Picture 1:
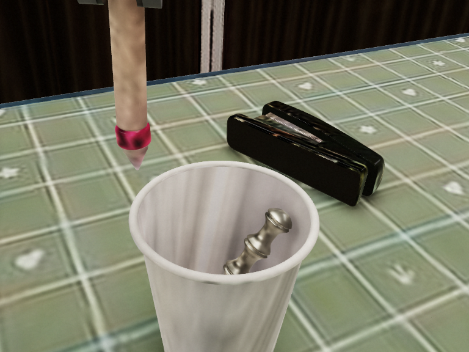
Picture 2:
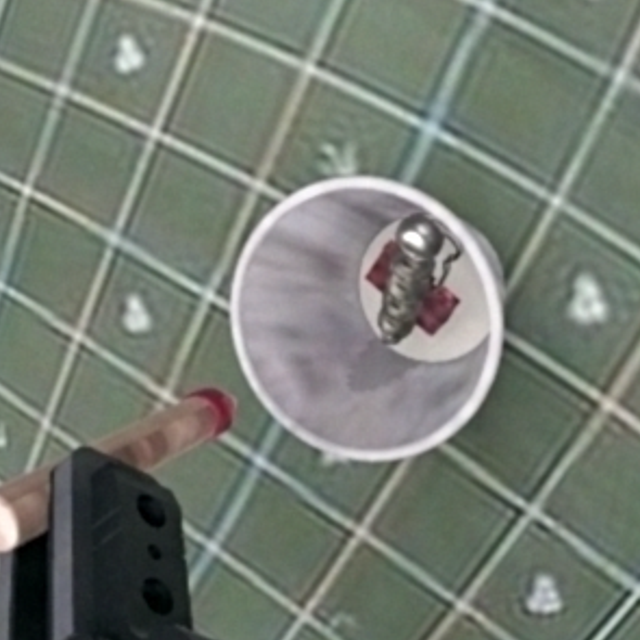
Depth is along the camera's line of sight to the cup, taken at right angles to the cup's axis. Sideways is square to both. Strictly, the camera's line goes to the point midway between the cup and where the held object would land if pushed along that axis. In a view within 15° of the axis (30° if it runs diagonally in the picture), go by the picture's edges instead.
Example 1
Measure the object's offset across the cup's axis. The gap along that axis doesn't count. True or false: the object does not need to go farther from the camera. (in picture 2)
True
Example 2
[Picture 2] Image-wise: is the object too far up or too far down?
Too far down
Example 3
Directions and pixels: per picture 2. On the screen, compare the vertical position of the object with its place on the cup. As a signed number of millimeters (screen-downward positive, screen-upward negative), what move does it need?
-3 mm
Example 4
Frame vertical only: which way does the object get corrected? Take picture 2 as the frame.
Toward the top
